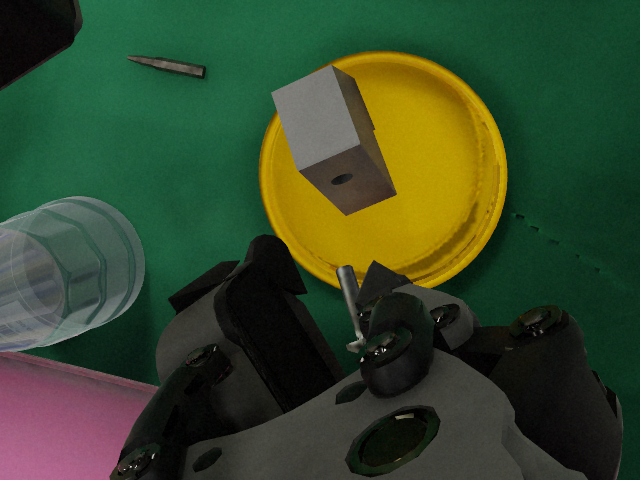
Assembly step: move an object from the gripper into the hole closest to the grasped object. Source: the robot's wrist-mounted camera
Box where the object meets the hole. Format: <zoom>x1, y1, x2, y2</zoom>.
<zoom>230, 110, 460, 340</zoom>
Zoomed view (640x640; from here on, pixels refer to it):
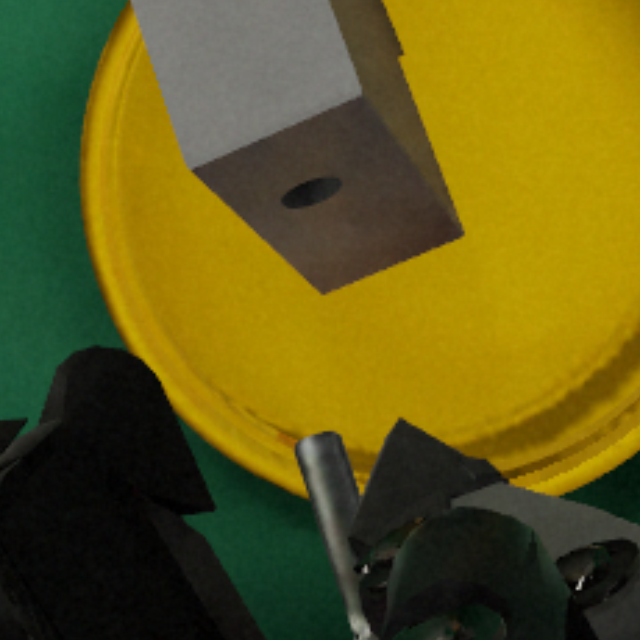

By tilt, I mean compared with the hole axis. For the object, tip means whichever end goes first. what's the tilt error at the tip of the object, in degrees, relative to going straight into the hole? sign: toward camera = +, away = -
+7.3°

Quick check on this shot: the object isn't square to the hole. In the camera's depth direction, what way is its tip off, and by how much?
Toward the camera, 7.3°

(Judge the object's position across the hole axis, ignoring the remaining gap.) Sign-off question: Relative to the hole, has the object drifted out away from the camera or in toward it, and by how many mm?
Out away from the camera, 2 mm

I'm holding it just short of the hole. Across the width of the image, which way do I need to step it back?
To the right.
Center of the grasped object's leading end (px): [315, 437]
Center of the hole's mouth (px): [311, 192]
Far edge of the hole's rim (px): [315, 204]
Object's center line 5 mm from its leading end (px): [331, 486]
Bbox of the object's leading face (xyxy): [291, 428, 338, 445]
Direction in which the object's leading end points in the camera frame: [-0.31, -0.93, 0.19]
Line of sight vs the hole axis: 67.7 degrees
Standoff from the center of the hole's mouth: 23 mm
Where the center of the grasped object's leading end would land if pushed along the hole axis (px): [243, 226]
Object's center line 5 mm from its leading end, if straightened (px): [331, 484]
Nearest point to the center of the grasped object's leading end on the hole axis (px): [387, 405]
